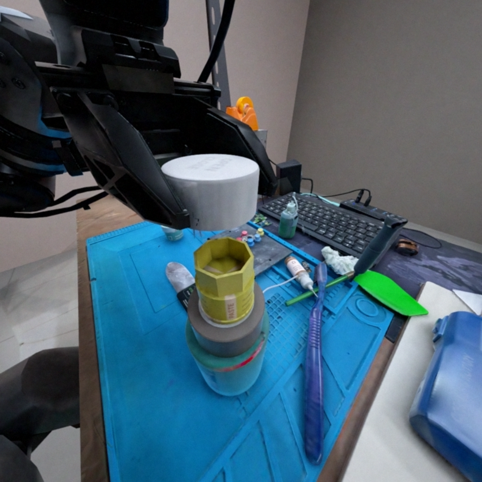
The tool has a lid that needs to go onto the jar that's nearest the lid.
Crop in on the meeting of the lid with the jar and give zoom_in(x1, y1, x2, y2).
zoom_in(120, 150, 320, 350)
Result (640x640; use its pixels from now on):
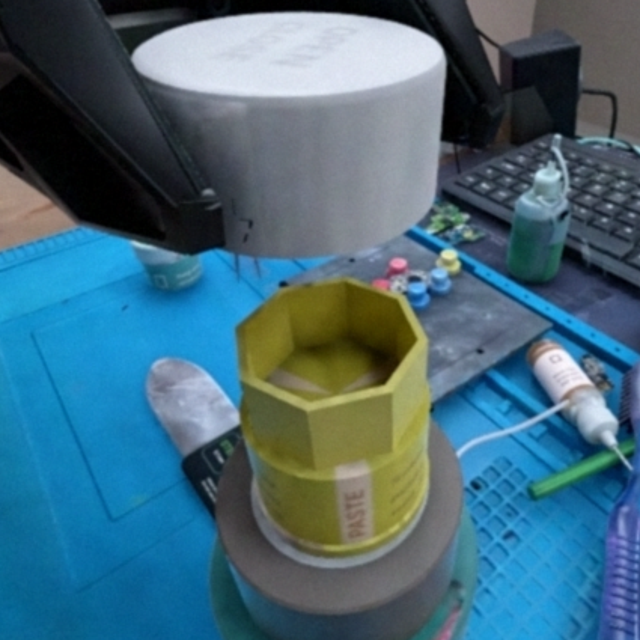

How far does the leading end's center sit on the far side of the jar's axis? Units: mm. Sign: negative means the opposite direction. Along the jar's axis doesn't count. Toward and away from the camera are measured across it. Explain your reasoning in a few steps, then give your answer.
Leading end at (305, 184), jar at (330, 333)
Gap along the axis ≈ 23.7 mm
Pushed straight on, it lands at (320, 320)
Its miss has a component of 14.3 px further from the camera
Scale that way ≈ 4.13 px/mm
Offset = 14.3 / 4.13 = 3.5 mm
=> 3.5

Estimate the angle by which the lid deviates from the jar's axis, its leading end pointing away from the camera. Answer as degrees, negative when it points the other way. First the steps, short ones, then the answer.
Leading end at (305, 184)
10 mm back along its center line: (298, 109)
If it were straight, that would be at (297, 108)
The difference has a component of 0.9 px nearer to the camera
At about 2.64 px/mm, that's 0.9 / 2.64 = 0.3 mm
Its back end leans asin(0.3 / 10) = 2° that way, so its leading end points further from the camera
=> 2

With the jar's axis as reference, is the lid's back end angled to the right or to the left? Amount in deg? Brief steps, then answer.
Leading end at (305, 184)
10 mm back along its center line: (298, 109)
If it were straight, that would be at (297, 108)
The difference has a component of 1.3 px to the right
At about 8.35 px/mm, that's 1.3 / 8.35 = 0.2 mm
Its back end leans asin(0.2 / 10) = 1° that way, so its leading end points to the left
=> 1° right

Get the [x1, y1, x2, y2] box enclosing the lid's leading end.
[168, 133, 434, 260]

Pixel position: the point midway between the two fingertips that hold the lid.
(376, 173)

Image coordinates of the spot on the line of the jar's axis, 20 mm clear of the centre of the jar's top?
(319, 220)

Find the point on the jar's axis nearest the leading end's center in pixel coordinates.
(316, 195)

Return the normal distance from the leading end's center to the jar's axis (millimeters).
3.7
